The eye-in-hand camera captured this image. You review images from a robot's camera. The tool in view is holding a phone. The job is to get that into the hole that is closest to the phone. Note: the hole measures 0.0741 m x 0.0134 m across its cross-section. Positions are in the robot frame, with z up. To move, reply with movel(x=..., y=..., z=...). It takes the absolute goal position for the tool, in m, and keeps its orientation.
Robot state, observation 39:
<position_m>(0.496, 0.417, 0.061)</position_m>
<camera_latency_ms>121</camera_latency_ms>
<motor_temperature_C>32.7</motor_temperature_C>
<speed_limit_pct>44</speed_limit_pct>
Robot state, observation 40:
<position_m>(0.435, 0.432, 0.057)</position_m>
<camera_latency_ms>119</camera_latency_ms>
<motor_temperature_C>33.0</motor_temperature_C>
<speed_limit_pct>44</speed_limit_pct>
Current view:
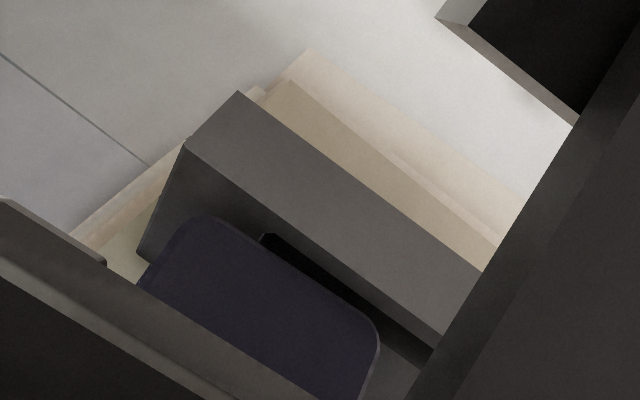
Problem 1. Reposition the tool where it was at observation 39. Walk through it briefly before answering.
Now at (0.435, 0.432, 0.057)
Move by (0.061, -0.015, 0.004)
x: 0.435 + 0.061 = 0.496
y: 0.432 - 0.015 = 0.417
z: 0.057 + 0.004 = 0.061
=> movel(x=0.496, y=0.417, z=0.061)
